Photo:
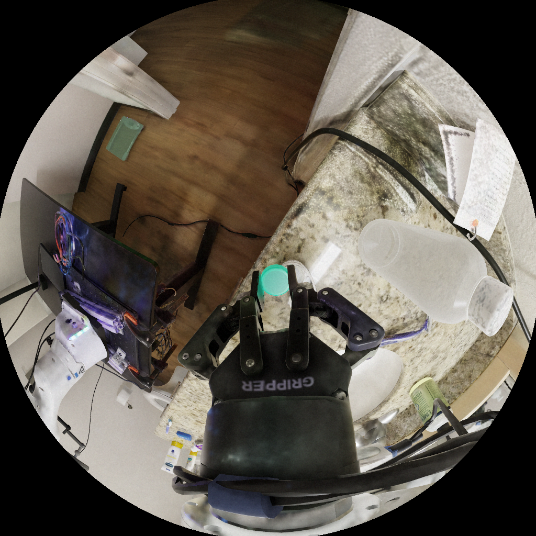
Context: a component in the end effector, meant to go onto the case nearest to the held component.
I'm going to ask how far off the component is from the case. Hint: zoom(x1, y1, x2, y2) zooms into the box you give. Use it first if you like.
zoom(200, 220, 310, 330)
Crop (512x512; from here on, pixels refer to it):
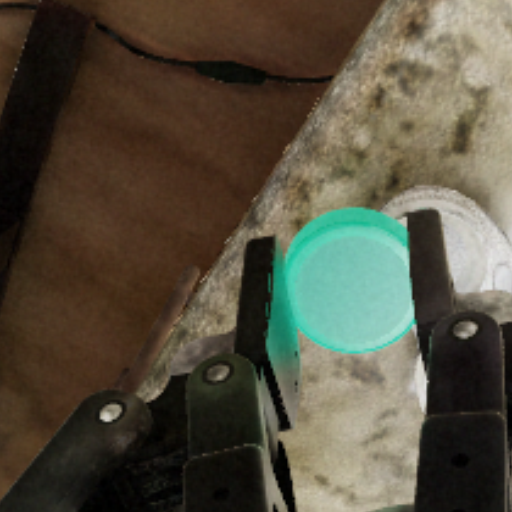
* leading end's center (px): [354, 275]
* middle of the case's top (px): [430, 265]
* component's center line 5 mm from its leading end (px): [354, 284]
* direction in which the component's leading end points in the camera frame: [0.06, -0.33, 0.94]
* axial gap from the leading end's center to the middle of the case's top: 4.6 mm
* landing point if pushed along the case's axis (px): [355, 267]
